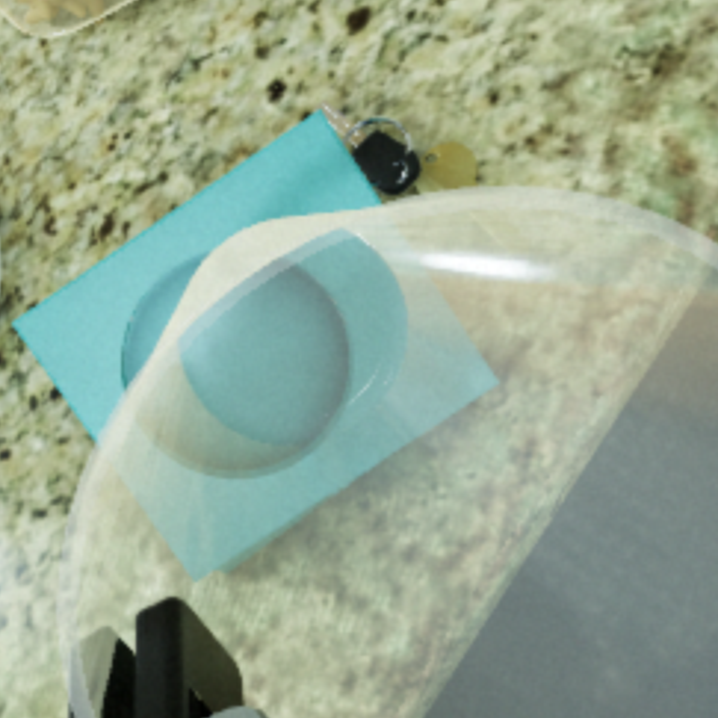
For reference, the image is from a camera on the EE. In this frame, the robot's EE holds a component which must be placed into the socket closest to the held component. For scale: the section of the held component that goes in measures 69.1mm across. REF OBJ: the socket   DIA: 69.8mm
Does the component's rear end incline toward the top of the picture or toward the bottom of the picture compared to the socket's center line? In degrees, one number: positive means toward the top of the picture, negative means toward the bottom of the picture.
-6

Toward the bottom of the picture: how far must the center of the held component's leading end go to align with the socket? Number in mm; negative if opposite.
11

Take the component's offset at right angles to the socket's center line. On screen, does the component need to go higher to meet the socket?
No

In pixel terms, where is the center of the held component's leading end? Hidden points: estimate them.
(291, 331)

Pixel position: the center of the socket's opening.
(237, 365)

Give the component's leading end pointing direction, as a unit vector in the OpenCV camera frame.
[-0.06, -0.24, 0.97]

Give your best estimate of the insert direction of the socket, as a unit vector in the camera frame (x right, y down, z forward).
[0.01, -0.14, 0.99]

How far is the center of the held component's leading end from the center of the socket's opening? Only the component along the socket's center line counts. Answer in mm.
Hard to tell when looking along the axis: roughly 0 to 15 mm. A side view would help.

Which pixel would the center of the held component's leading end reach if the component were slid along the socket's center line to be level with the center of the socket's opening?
(290, 330)
